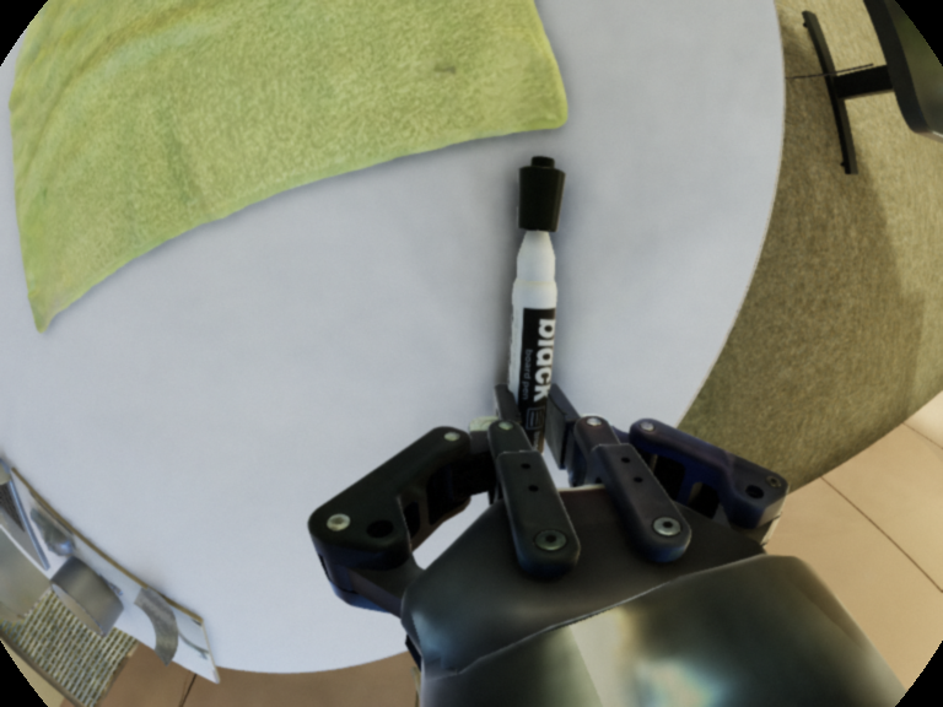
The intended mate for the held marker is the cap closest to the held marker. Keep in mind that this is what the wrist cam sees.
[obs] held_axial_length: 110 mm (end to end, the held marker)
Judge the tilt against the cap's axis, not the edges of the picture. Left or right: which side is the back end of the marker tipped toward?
Right

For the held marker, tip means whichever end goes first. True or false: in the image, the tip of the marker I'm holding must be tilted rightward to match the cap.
True
